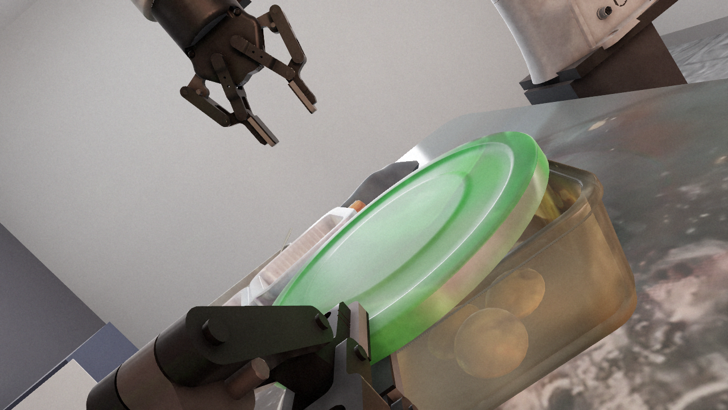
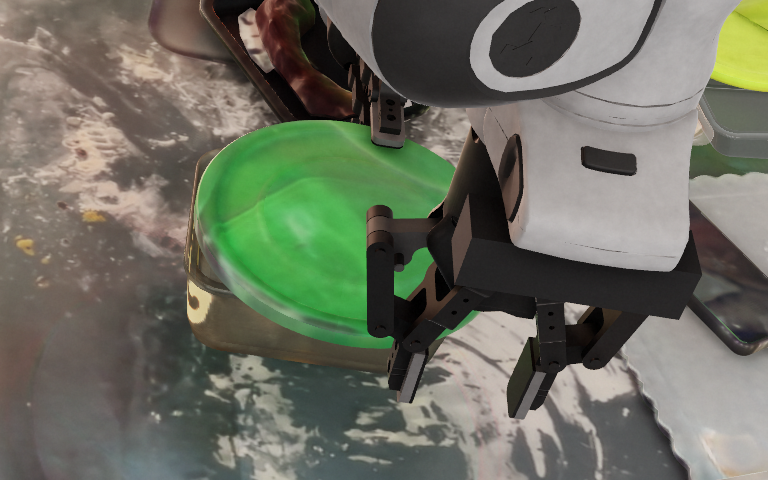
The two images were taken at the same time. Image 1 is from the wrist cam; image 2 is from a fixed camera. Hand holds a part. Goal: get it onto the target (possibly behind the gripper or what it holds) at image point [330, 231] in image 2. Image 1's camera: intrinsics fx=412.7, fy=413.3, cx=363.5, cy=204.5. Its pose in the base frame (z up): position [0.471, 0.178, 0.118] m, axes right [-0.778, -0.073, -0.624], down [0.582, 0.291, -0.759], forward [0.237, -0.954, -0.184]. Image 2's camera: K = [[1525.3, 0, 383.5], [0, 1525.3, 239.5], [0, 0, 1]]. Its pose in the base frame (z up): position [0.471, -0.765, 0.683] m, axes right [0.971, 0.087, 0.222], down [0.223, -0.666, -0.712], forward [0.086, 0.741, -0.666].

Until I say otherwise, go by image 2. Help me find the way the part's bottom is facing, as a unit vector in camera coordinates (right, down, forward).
[-0.22, 0.72, 0.66]

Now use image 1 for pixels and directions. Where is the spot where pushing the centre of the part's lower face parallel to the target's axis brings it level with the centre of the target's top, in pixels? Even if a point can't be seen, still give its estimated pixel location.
(402, 260)

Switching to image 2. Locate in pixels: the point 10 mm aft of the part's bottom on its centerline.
(352, 220)

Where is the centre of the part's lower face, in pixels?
(349, 232)

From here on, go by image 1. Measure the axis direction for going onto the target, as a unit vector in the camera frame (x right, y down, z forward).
[0.62, 0.76, 0.18]

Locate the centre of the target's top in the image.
(418, 254)

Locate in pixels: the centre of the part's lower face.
(392, 248)

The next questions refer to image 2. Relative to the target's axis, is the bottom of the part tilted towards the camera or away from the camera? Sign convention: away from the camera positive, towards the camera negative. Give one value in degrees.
0

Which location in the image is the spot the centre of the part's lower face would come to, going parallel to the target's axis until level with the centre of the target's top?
(346, 243)

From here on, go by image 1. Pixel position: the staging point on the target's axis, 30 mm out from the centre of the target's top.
(386, 215)

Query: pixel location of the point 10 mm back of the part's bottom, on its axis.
(382, 236)

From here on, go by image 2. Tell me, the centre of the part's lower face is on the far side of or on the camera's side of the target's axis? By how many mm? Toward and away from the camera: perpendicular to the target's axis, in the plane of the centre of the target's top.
camera's side, 6.3 mm

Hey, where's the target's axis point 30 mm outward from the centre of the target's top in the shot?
(339, 197)

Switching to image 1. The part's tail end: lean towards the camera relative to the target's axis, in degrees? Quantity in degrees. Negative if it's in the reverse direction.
0

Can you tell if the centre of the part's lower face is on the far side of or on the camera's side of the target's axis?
far side

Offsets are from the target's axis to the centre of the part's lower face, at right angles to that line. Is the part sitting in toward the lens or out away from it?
out
